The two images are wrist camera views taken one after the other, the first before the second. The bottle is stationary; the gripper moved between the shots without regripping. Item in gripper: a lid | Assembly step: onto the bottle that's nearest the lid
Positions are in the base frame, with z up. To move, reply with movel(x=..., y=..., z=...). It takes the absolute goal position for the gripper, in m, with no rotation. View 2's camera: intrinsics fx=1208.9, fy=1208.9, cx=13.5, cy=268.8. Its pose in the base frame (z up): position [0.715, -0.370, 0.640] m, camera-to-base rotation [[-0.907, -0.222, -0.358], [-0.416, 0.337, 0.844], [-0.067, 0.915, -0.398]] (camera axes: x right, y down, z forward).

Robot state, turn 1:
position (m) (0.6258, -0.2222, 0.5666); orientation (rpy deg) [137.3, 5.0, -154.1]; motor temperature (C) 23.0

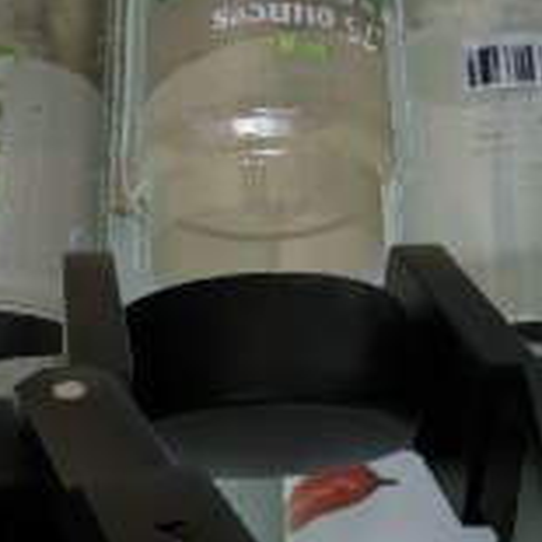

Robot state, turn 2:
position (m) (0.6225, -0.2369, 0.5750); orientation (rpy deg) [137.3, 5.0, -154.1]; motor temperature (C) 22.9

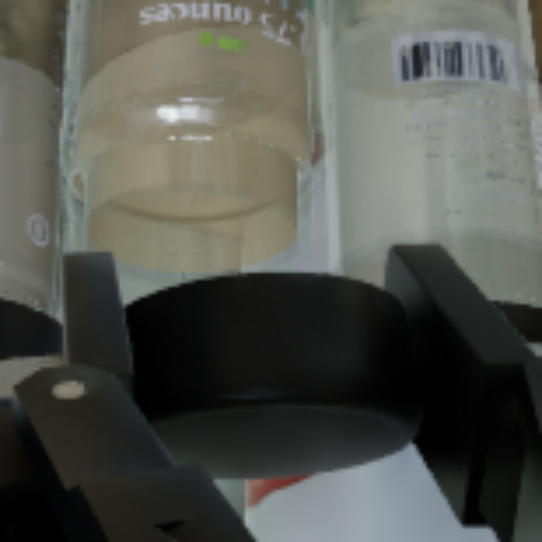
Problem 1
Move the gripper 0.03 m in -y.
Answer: movel(x=0.6225, y=-0.2669, z=0.5750)
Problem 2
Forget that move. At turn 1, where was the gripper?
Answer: (0.6258, -0.2222, 0.5666)
